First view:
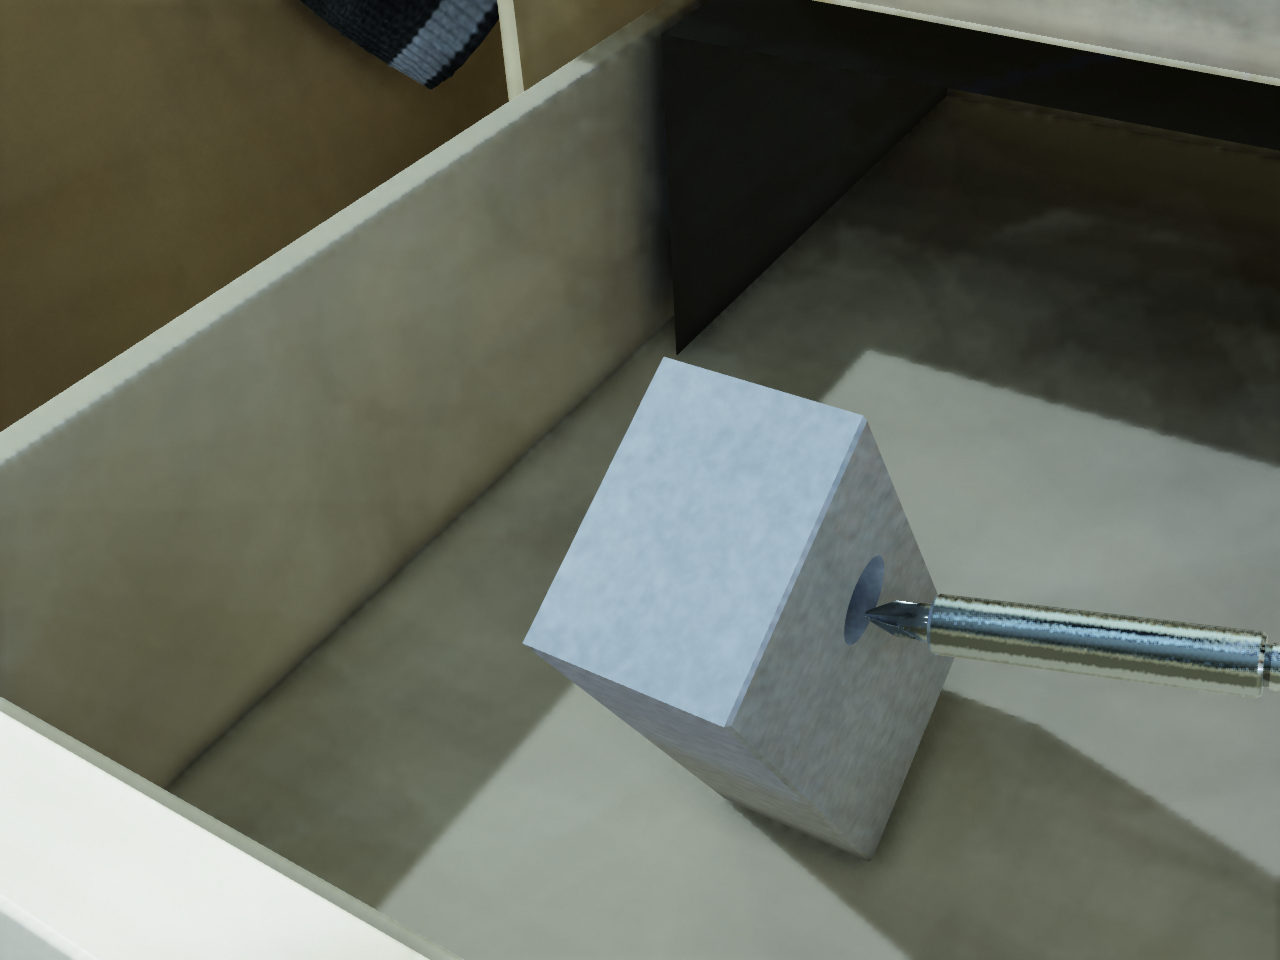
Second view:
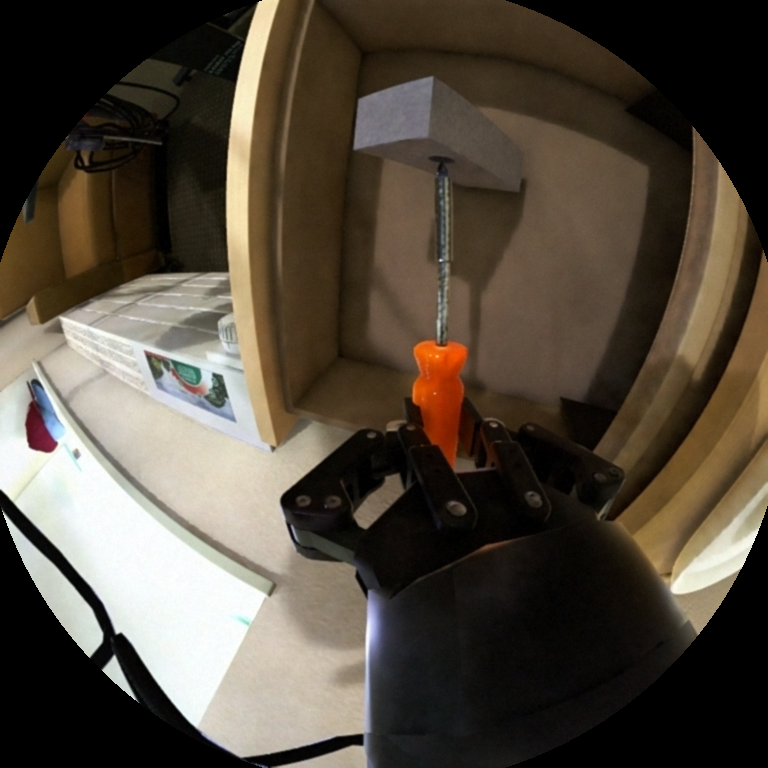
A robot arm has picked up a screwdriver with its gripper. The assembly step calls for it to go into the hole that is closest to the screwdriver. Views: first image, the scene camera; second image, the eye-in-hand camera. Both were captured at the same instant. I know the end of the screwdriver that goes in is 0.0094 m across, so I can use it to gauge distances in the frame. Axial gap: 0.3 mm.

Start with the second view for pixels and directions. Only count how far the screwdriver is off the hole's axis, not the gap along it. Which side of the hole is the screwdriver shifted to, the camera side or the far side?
The far side, 2.9 mm.
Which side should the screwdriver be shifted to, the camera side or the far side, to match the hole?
The camera side, 2.9 mm.
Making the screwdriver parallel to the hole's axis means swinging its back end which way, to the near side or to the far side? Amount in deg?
10 degrees to the far side
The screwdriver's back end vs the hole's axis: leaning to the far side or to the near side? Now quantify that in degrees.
10 degrees to the near side
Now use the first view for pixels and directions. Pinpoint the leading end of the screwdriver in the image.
(865, 614)
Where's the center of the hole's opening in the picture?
(864, 600)
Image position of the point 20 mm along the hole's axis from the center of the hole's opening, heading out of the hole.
(987, 644)
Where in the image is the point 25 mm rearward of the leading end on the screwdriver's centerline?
(1026, 635)
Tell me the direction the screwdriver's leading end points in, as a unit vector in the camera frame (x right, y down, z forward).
[-0.89, -0.08, 0.45]
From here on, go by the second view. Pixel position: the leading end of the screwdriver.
(442, 161)
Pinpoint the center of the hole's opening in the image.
(441, 159)
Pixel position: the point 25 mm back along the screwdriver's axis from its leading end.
(443, 202)
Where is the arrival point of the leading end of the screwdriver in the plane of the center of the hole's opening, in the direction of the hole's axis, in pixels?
(442, 161)
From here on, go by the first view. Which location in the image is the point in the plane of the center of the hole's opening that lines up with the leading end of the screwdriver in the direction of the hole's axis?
(863, 614)
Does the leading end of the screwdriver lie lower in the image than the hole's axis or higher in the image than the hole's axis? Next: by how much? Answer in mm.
2.1 mm lower
